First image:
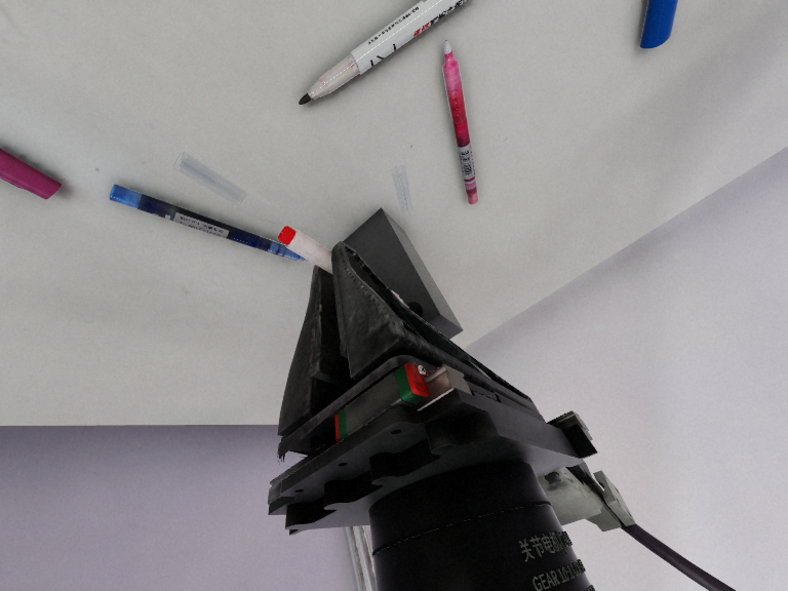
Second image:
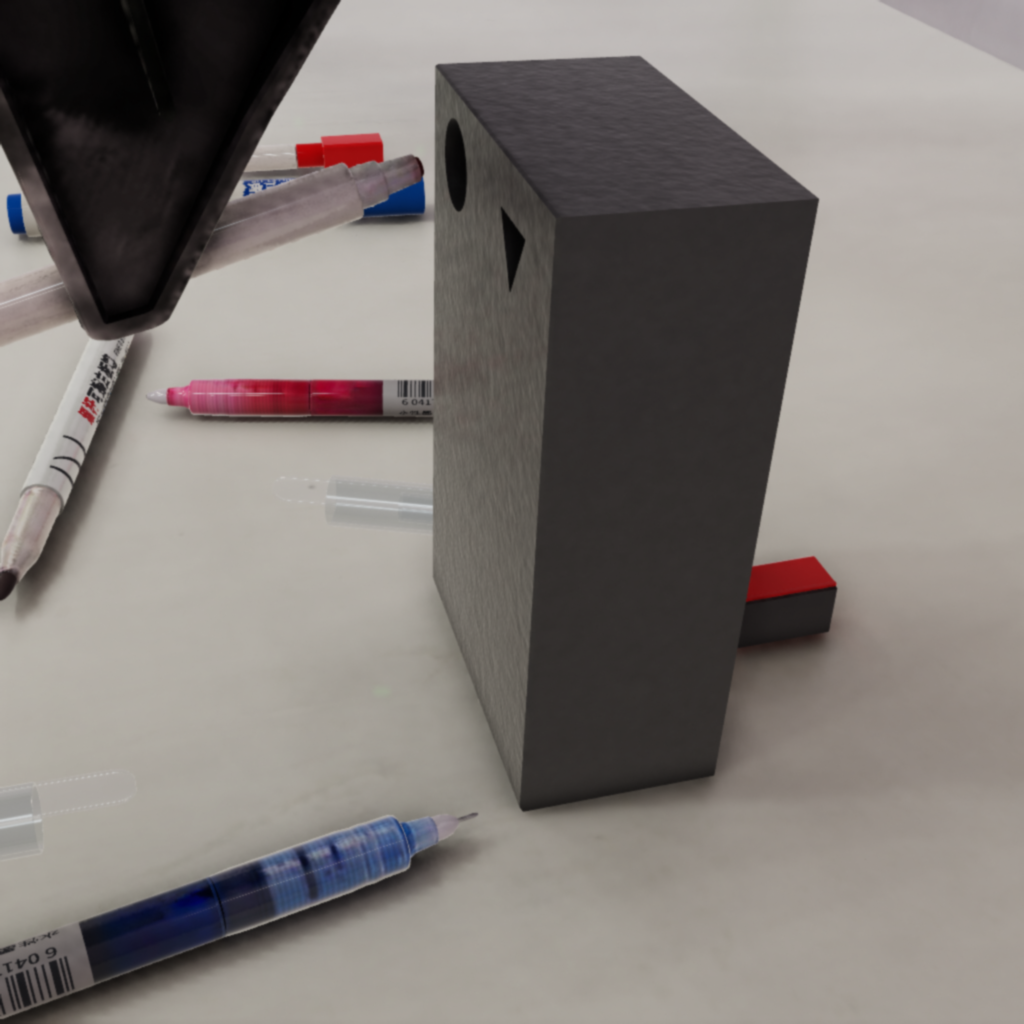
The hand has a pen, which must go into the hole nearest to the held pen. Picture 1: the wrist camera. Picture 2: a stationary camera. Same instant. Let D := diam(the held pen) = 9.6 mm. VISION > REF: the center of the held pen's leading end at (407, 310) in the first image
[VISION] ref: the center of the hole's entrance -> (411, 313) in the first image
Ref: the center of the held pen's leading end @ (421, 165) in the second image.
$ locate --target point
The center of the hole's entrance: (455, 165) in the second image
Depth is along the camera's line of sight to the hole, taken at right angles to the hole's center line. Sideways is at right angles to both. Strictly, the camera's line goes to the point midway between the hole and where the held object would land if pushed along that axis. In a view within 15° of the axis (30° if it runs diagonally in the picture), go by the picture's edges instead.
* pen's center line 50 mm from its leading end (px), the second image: (138, 266)
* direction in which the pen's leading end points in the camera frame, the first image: [0.69, 0.44, 0.57]
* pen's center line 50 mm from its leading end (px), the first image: (343, 270)

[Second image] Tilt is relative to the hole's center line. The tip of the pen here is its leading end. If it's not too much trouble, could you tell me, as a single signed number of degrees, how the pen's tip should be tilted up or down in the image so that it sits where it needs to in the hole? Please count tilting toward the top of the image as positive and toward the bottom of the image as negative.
-15°

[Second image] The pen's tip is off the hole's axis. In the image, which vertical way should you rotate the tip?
Down
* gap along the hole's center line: 6 mm
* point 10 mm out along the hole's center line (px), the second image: (397, 168)
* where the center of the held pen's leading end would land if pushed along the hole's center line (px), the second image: (454, 163)
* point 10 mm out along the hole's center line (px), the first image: (403, 308)
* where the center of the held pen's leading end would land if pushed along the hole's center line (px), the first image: (412, 312)

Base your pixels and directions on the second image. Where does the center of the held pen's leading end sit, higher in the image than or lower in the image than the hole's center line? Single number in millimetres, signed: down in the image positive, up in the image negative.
0
